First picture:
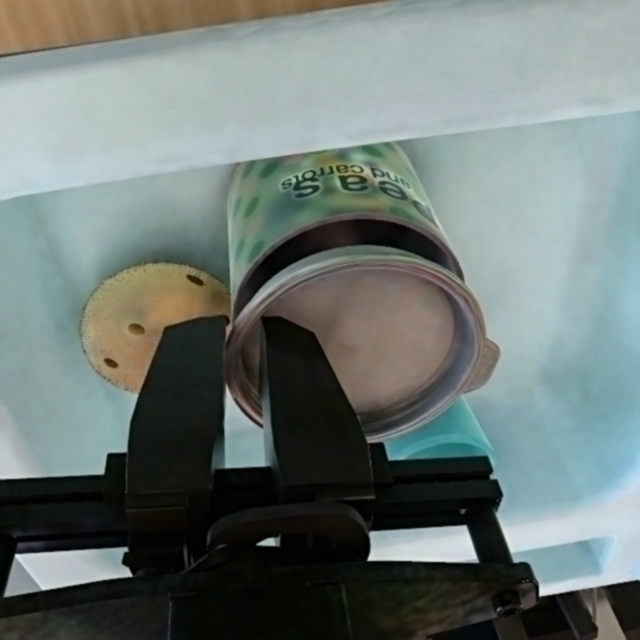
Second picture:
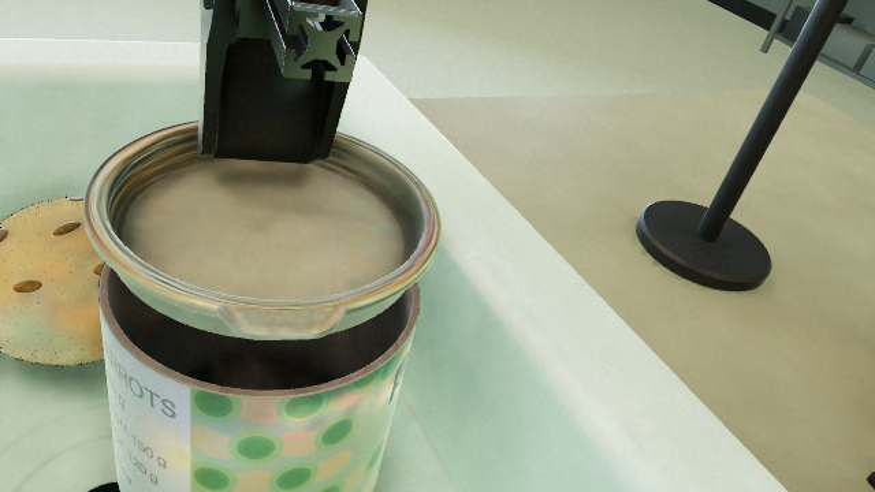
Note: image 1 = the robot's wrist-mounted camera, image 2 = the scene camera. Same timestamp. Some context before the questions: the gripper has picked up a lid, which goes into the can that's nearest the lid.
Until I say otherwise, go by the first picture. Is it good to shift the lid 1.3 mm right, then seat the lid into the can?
Yes. It's already straight, so go ahead.
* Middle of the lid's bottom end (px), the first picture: [351, 339]
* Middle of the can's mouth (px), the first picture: [350, 314]
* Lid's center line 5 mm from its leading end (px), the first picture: [354, 352]
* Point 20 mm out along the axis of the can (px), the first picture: [363, 366]
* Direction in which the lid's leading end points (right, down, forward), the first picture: [-0.12, -0.65, 0.75]
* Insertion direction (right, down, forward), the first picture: [-0.12, -0.64, 0.75]
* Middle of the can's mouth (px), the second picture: [269, 278]
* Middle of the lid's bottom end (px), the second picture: [271, 235]
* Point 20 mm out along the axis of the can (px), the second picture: [276, 196]
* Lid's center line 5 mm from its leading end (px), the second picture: [273, 214]
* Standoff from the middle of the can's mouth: 9.8 mm
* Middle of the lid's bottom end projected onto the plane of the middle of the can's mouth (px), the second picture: [267, 273]
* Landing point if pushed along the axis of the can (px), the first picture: [345, 314]
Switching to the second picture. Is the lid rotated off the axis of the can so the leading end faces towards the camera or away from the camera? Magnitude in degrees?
Away, 0.1 degrees
